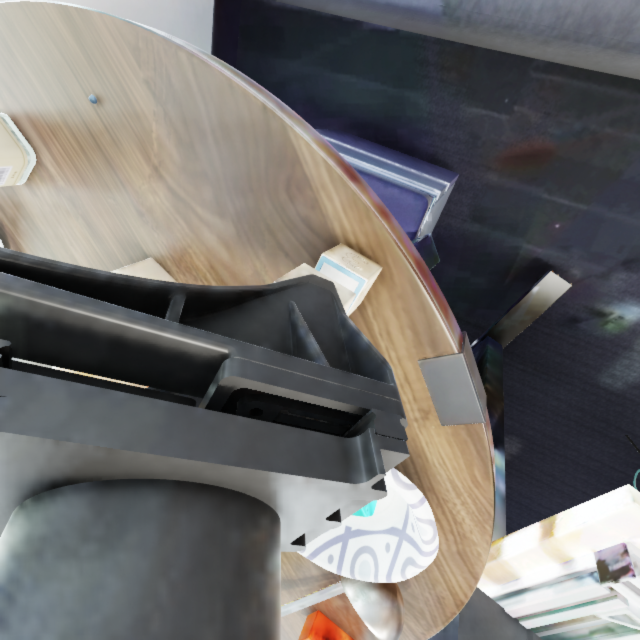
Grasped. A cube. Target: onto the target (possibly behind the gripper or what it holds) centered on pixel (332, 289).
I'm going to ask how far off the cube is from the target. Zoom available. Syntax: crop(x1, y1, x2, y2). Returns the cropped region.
crop(250, 210, 390, 350)
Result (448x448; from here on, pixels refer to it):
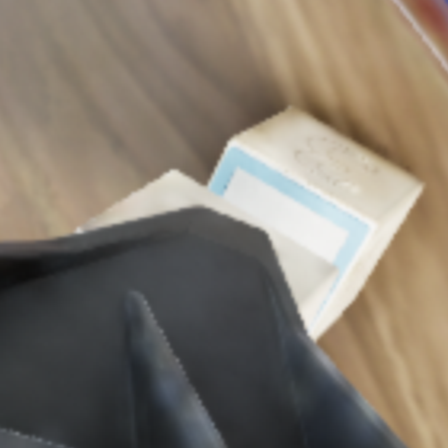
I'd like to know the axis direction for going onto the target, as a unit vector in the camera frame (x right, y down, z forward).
[0.39, -0.41, 0.82]
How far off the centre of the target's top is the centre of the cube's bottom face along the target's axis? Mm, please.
18 mm
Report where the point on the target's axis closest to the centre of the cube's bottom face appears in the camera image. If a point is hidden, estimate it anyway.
(221, 292)
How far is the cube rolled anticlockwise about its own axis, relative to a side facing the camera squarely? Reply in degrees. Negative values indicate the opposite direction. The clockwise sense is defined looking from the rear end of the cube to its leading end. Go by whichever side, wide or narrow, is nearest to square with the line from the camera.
16
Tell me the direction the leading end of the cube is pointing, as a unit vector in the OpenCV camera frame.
[0.39, -0.44, 0.81]
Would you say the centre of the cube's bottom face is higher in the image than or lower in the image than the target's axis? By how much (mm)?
0 mm
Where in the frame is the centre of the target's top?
(263, 253)
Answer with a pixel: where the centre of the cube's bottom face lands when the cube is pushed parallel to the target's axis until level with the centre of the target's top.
(262, 251)
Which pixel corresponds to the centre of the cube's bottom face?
(220, 290)
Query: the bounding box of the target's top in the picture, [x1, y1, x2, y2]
[165, 140, 371, 358]
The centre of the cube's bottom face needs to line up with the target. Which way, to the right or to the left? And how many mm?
0 mm
